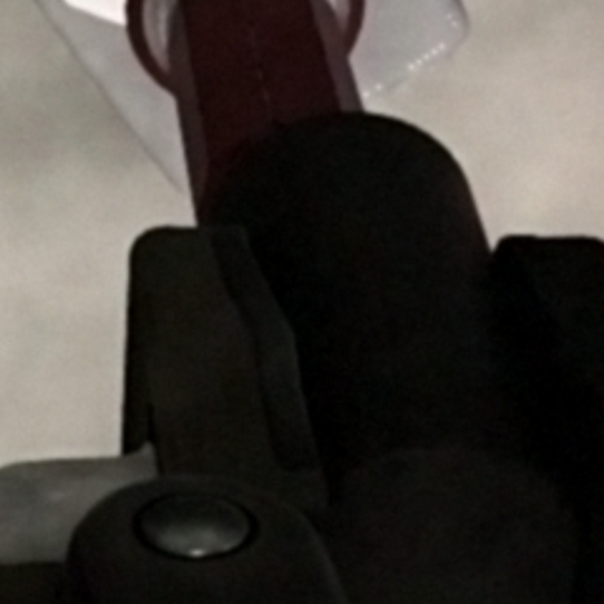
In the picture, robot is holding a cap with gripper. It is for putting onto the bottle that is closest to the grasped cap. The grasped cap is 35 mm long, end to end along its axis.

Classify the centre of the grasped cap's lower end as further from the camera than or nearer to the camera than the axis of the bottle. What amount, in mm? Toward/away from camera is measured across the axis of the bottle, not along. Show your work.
Leading end at (339, 223), bottle at (291, 205)
Gap along the axis ≈ 7.2 mm
Pushed straight on, it lands at (326, 171)
Its miss has a component of 24.5 px nearer to the camera
Scale that way ≈ 13.38 px/mm
Offset = 24.5 / 13.38 = 1.8 mm
Answer: nearer, 1.8 mm
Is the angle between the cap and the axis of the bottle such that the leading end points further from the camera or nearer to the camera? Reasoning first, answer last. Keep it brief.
Leading end at (339, 223)
30 mm back along its center line: (414, 519)
If it were straight, that would be at (409, 488)
The difference has a component of 31.8 px further from the camera
At about 15.43 px/mm, that's 31.8 / 15.43 = 2.1 mm
Its back end leans asin(2.1 / 30) = 4° that way, so its leading end points nearer to the camera
Answer: nearer
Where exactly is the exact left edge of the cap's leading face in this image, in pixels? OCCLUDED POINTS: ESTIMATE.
(209, 253)
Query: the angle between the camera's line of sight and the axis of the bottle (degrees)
29°
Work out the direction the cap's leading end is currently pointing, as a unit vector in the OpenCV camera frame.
[0.02, -0.50, 0.87]
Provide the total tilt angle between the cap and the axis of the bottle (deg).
4°
